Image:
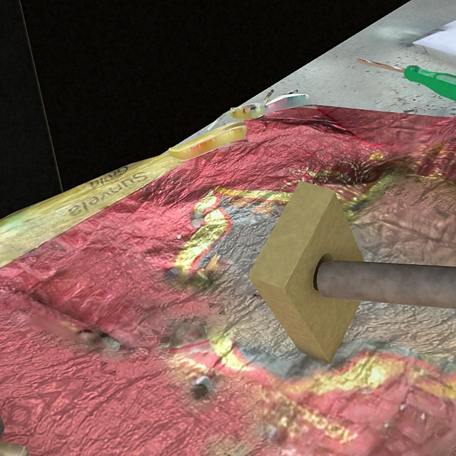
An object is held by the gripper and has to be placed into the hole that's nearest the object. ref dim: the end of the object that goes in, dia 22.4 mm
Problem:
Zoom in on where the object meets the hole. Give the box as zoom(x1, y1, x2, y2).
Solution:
zoom(276, 230, 456, 410)
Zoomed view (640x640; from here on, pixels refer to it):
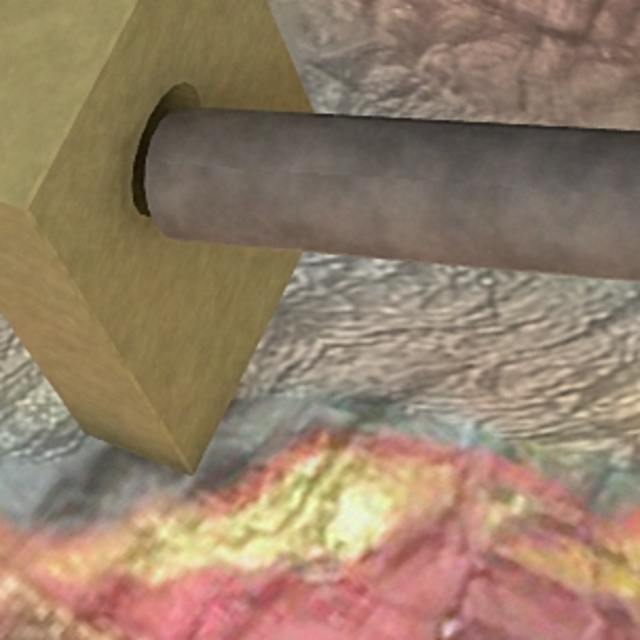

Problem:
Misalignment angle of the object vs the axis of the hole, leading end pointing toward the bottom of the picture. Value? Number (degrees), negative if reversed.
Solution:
12

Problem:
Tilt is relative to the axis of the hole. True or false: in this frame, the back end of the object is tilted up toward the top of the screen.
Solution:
True

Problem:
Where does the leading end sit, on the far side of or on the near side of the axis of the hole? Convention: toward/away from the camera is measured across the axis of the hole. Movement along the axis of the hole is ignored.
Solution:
Near side

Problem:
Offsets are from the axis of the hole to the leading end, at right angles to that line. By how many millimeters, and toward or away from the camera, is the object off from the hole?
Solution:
4.2 mm toward the camera.

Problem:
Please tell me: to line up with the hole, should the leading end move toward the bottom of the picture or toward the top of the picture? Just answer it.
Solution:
Up

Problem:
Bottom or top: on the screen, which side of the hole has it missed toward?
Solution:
bottom

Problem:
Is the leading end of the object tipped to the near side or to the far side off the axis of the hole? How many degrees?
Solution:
Far side, 12°

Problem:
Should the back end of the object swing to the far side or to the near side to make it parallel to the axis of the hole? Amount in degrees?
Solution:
Far side, 12°

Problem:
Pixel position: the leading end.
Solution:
x=182, y=173

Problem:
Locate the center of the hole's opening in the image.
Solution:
x=166, y=149

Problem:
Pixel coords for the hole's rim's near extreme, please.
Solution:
x=139, y=140

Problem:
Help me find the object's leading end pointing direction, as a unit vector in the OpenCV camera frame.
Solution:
[-0.76, -0.02, 0.65]

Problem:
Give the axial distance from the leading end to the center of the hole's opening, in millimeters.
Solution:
5.9 mm

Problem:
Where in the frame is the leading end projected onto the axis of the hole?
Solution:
x=197, y=159

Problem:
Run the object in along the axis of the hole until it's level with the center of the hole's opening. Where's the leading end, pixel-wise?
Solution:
x=151, y=162

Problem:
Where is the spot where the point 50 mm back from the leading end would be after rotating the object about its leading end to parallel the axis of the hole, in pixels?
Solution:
x=464, y=269
